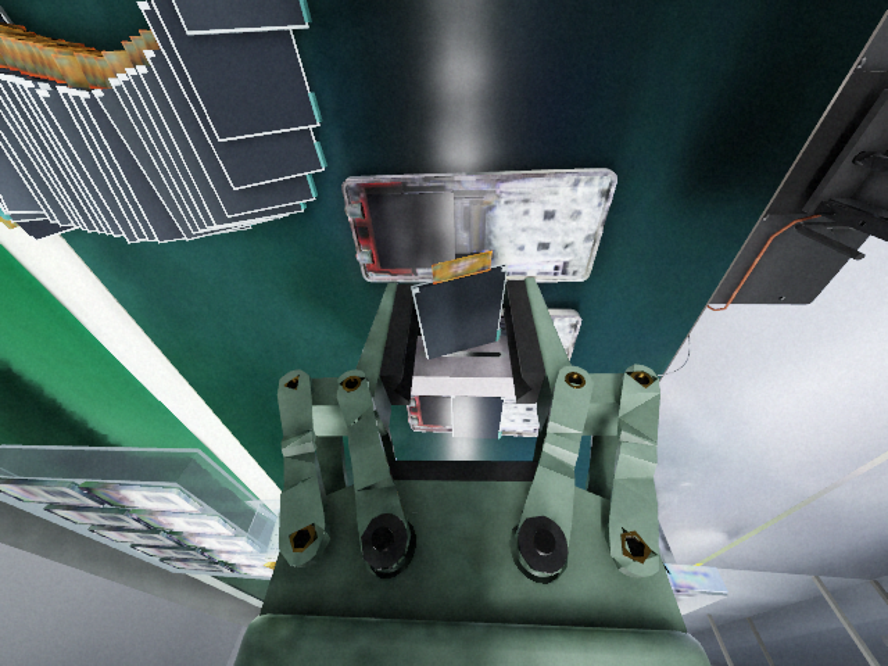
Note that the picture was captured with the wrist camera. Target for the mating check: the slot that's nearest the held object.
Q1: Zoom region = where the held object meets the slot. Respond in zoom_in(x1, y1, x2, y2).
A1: zoom_in(350, 230, 520, 400)
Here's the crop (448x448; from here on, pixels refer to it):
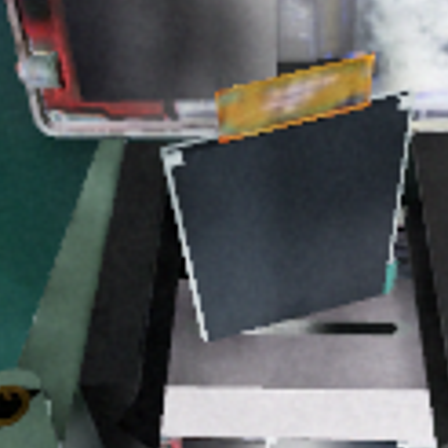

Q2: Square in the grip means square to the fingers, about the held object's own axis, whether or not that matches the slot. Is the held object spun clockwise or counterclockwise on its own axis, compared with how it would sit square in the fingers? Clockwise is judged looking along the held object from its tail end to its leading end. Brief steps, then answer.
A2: Across its leading end, its midline runs from (203, 341) to (393, 288)
Square in the fingers, that would run from (201, 316) to (400, 312)
So it's rolled about 16° counterclockwise
=> counterclockwise

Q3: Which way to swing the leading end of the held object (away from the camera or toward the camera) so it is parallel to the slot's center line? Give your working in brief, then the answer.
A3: Leading end at (299, 314)
50 mm back along its center line: (293, 166)
If it were straight, that would be at (294, 203)
The difference has a component of 39.4 px away from the camera
At about 5.09 px/mm, that's 39.4 / 5.09 = 7.7 mm
Its tail end leans asin(7.7 / 50) = 9° that way, so its leading end points toward the camera
=> away

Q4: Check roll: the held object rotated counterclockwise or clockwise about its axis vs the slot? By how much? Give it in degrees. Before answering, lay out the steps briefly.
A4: Across its leading end, its midline runs from (203, 341) to (393, 288)
Matched to the slot, that would run from (201, 314) to (400, 315)
So it's rolled about 18° counterclockwise
=> counterclockwise, 18 degrees

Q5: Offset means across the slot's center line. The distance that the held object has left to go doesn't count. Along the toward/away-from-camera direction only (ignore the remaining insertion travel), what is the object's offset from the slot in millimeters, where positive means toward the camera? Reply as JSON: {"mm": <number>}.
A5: {"mm": -2.5}

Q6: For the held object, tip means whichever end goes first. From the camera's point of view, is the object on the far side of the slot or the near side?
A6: The far side

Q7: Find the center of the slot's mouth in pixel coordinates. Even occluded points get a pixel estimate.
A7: (297, 328)

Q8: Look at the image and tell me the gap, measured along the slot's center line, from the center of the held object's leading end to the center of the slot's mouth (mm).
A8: 1.8 mm

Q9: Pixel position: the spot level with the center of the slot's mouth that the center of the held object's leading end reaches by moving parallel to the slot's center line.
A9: (300, 317)
